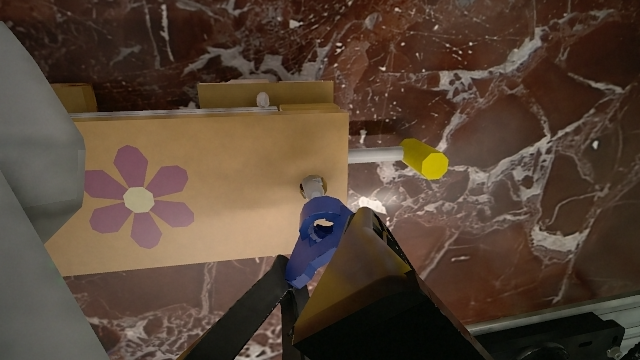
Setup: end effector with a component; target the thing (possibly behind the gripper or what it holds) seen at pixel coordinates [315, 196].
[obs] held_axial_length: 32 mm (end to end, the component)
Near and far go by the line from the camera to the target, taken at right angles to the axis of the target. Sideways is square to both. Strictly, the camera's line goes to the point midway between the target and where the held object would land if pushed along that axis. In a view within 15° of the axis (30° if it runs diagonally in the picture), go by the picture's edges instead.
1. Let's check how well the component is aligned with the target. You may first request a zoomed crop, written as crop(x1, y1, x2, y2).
crop(270, 180, 370, 280)
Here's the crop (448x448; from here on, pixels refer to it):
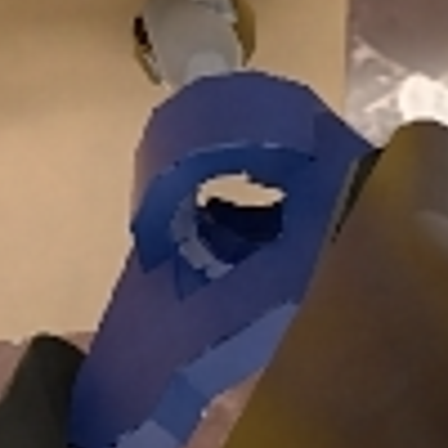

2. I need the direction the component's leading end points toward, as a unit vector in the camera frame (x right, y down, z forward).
[-0.01, -0.51, 0.86]

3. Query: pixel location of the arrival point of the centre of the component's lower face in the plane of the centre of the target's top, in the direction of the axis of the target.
(223, 109)

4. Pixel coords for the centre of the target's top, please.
(206, 72)

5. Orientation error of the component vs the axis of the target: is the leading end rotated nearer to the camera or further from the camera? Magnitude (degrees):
nearer, 7°

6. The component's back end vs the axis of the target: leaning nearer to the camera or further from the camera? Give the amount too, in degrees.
further, 7°

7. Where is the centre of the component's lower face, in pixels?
(243, 156)

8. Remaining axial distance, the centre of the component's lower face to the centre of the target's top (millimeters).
11.9 mm

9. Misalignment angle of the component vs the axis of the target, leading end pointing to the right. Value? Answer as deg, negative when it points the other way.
12

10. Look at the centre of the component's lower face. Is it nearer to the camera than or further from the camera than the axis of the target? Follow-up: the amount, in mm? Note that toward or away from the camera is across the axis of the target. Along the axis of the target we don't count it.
further, 4.7 mm

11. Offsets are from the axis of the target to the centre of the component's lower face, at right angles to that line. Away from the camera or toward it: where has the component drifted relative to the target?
Away from it
